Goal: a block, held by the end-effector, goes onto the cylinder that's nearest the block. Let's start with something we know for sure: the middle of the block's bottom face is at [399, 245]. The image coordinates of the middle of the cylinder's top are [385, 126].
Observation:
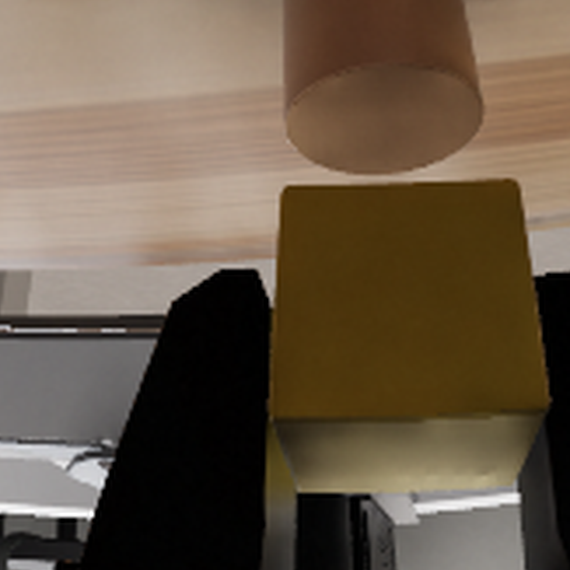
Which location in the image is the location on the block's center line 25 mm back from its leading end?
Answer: [406, 430]
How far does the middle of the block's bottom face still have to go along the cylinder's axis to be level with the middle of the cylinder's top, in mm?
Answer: 18.3 mm
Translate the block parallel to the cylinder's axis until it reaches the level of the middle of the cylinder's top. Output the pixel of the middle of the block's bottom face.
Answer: [386, 126]
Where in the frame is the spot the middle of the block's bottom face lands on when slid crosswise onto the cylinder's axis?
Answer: [398, 245]
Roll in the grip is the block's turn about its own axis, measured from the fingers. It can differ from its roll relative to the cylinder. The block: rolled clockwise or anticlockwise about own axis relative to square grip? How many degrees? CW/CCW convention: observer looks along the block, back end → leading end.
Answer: clockwise, 0.9 degrees
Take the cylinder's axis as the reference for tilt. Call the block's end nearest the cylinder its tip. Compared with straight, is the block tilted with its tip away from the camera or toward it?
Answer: It's tilted with its tip away from the camera.
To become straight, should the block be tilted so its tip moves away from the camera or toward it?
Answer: It should be tilted so its tip moves toward the camera.
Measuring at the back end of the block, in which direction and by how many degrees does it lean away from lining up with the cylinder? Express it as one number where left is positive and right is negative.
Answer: +3.1°
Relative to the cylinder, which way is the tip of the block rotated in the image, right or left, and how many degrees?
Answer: Right, 3.1 degrees
